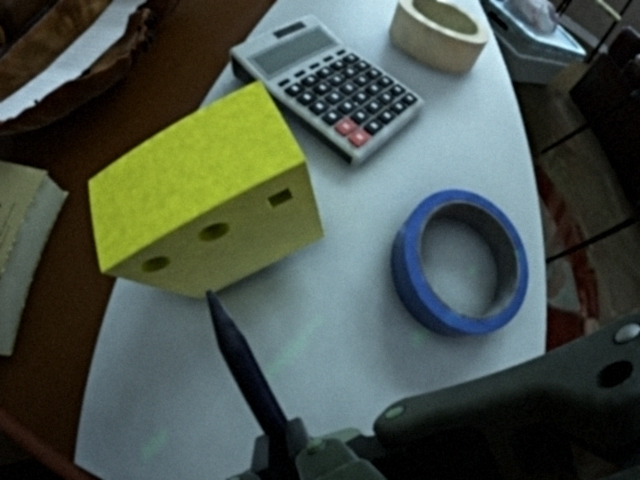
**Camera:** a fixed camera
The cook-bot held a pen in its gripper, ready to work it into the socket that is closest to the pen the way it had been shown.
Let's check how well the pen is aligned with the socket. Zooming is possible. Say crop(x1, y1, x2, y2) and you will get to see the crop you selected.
crop(50, 160, 280, 390)
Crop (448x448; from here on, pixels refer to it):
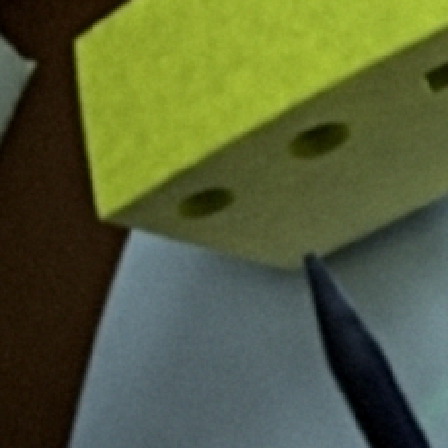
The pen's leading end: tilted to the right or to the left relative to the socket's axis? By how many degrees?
left, 1 deg
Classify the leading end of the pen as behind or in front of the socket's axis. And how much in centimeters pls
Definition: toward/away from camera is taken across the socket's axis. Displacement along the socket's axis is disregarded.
in front, 0.08 cm
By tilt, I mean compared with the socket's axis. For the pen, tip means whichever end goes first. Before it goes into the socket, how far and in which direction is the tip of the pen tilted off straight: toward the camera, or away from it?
14° toward the camera
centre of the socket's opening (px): (319, 141)
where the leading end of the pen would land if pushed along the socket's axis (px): (273, 156)
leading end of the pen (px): (308, 253)
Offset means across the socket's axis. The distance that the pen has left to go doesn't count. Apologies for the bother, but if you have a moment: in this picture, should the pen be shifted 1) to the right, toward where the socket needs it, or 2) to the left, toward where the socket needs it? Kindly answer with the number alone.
1
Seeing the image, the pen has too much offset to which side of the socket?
The left
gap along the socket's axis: 1.93 cm
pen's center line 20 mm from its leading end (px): (356, 361)
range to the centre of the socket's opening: 11.3 cm
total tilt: 14 deg
